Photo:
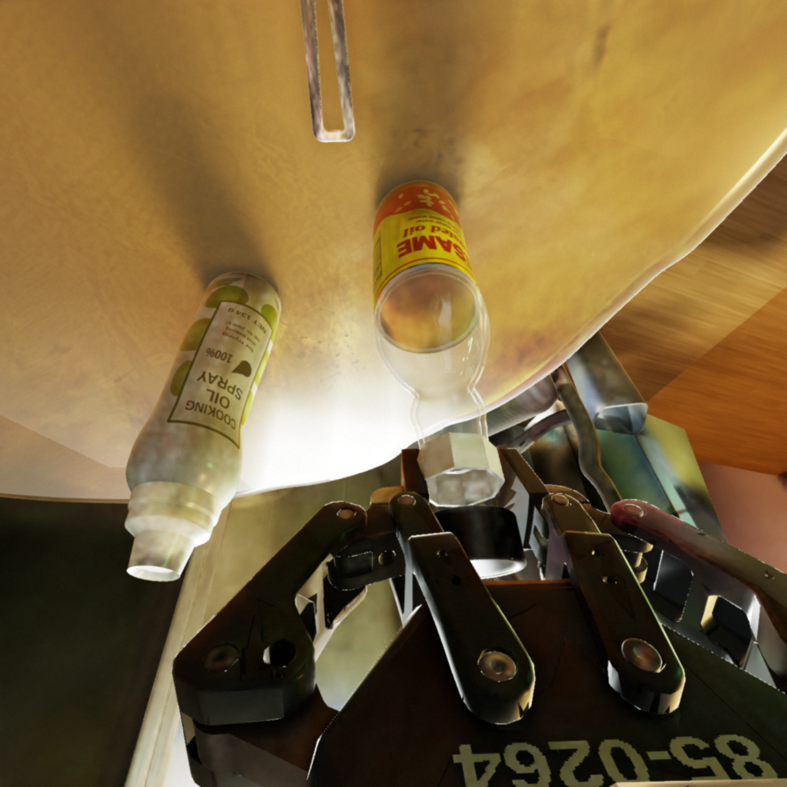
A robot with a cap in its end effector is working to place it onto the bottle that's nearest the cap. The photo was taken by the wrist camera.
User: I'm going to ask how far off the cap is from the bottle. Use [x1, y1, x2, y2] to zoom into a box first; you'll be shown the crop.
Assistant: [380, 430, 550, 600]
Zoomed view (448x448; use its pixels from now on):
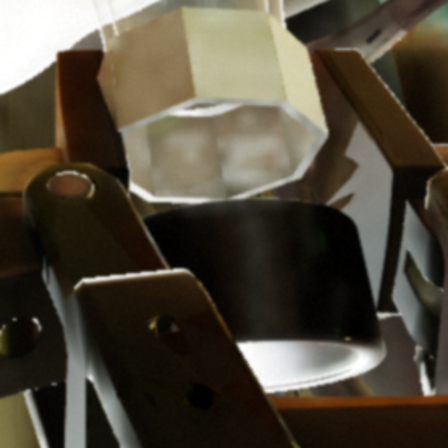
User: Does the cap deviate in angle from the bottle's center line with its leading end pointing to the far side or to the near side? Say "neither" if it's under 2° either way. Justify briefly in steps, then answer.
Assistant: If it were straight, the cap would be seen about 66° from end-on
It's seen about 73° from end-on
Its rear end leans 73 - 66 = 7° to the far side, so its leading end points to the near side
Answer: near side
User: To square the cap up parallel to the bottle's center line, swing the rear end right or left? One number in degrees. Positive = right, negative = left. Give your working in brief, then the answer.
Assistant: Leading end at (227, 238)
10 mm back along its center line: (237, 314)
If it were straight, that would be at (239, 311)
The difference has a component of 1.9 px left
At about 7.65 px/mm, that's 1.9 / 7.65 = 0.2 mm
Its rear end leans asin(0.2 / 10) = 1° that way, so its leading end points right
Answer: 1
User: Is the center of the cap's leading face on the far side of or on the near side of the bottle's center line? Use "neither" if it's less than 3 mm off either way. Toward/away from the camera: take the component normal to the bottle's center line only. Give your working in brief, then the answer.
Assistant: Leading end at (227, 238), bottle at (214, 154)
Gap along the axis ≈ 6.7 mm
Pushed straight on, it lands at (219, 193)
Its miss has a component of 40.0 px to the far side
Scale that way ≈ 3.39 px/mm
Offset = 40.0 / 3.39 = 11.8 mm
Answer: far side
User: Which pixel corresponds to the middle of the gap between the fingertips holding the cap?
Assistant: (199, 110)
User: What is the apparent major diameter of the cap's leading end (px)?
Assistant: 257
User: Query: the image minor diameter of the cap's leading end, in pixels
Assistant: 78
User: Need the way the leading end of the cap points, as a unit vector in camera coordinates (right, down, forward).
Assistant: [-0.04, -0.82, 0.57]
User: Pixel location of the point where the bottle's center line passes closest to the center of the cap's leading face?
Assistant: (221, 200)
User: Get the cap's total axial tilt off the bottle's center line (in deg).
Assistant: 7
